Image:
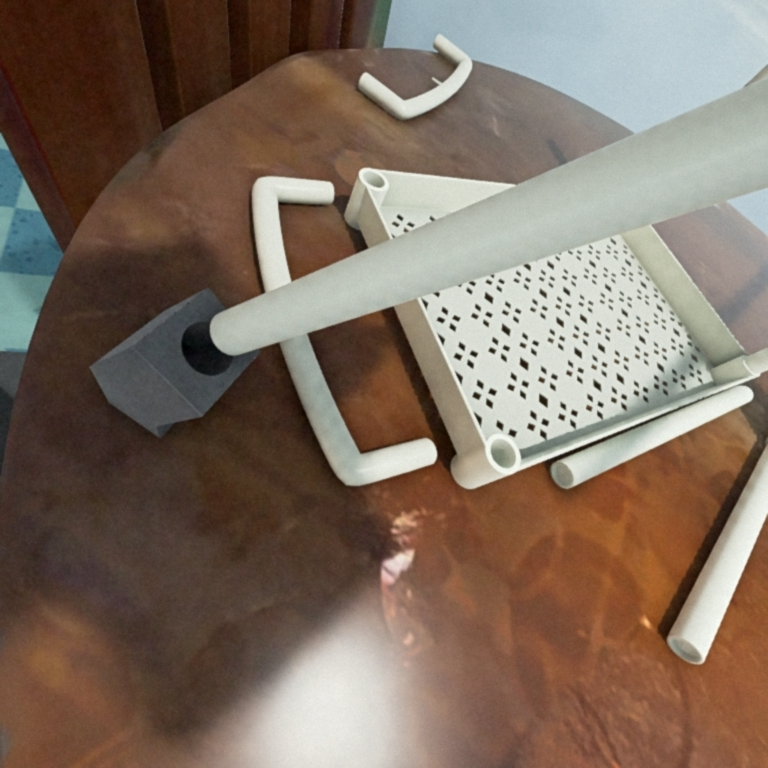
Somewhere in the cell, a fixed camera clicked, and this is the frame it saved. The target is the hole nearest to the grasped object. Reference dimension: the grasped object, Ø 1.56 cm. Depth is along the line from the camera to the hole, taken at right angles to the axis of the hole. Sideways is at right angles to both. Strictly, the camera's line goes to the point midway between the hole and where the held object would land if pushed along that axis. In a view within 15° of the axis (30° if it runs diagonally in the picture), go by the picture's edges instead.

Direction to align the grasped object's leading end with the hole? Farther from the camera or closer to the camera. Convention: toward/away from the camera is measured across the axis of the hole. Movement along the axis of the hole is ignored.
closer

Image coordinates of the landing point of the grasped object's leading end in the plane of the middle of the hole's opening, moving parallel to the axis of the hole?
[221, 337]

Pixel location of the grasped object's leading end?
[230, 333]

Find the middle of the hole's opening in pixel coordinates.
[208, 348]

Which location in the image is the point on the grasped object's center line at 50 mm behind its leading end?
[337, 294]

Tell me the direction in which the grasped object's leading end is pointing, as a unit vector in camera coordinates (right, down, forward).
[-0.82, 0.15, 0.55]

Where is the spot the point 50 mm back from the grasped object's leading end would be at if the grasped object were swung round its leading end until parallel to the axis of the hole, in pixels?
[335, 292]

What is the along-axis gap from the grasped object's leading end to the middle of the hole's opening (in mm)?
5 mm

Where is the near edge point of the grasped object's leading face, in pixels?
[212, 340]
